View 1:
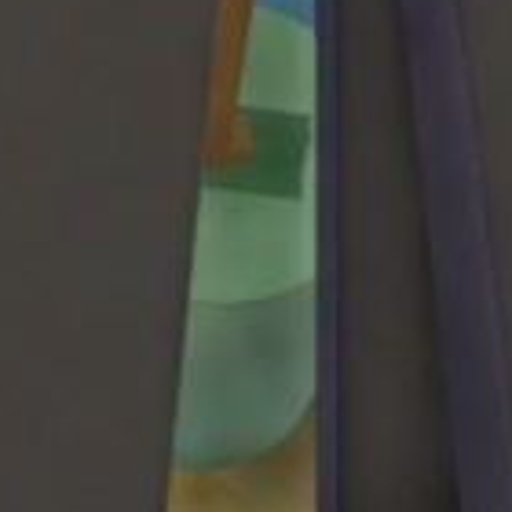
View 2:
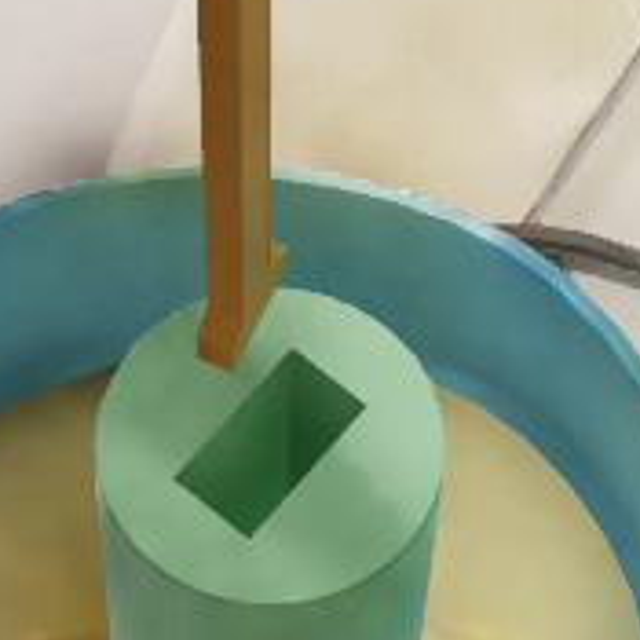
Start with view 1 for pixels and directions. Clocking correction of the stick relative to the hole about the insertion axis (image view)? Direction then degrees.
CW 14.7 deg
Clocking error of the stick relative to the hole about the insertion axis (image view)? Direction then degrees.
CCW 14.7 deg
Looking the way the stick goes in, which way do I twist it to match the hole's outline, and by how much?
Clockwise, 14.7°
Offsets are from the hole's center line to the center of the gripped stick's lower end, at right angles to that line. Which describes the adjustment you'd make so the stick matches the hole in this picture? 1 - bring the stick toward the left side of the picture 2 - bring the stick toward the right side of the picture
2
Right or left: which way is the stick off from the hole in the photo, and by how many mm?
Left, 2.8 mm
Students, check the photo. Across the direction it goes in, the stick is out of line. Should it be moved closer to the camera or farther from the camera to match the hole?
Farther
